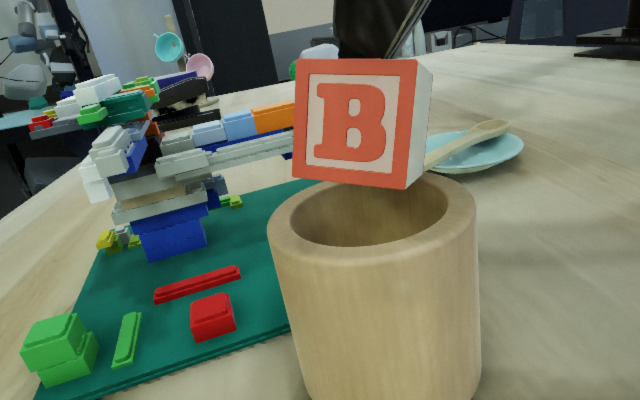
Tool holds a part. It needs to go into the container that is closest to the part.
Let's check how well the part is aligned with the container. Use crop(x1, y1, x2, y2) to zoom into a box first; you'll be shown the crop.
crop(190, 0, 500, 310)
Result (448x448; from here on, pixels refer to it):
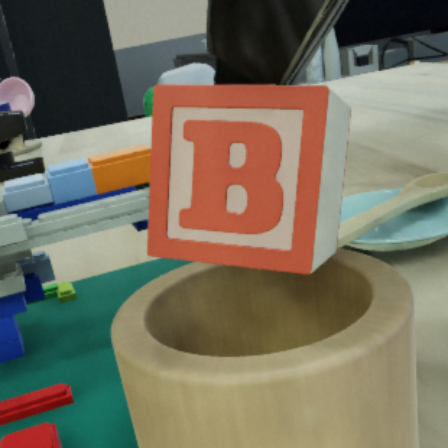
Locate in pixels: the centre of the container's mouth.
(255, 297)
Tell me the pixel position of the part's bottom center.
(248, 254)
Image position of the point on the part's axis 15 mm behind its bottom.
(254, 174)
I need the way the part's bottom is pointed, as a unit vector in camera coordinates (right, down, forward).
[-0.05, 0.98, 0.21]
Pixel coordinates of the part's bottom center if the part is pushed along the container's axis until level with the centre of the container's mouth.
(255, 297)
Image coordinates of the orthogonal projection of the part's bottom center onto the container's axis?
(248, 254)
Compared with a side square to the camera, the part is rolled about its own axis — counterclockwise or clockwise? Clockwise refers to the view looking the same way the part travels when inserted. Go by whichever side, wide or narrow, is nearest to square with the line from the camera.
clockwise
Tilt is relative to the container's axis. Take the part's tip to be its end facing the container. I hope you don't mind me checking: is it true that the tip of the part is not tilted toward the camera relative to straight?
No
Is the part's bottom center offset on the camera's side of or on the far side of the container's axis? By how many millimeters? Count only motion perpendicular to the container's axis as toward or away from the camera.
0 mm
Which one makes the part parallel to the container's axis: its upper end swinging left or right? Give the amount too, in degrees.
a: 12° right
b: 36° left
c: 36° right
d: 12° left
d
